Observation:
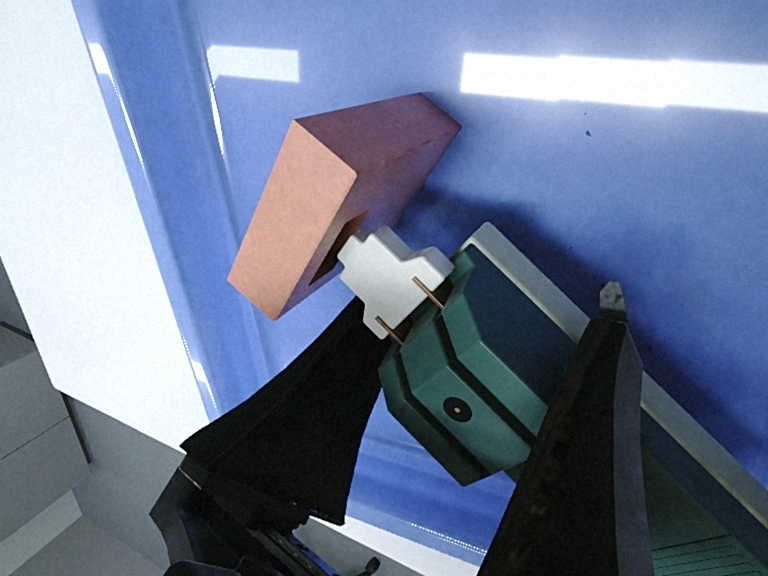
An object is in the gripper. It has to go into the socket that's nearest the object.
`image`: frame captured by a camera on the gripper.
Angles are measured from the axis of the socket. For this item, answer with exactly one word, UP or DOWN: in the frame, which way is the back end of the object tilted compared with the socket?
DOWN

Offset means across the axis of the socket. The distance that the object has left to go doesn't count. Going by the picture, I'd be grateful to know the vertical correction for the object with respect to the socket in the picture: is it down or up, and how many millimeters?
Down, 3.9 mm
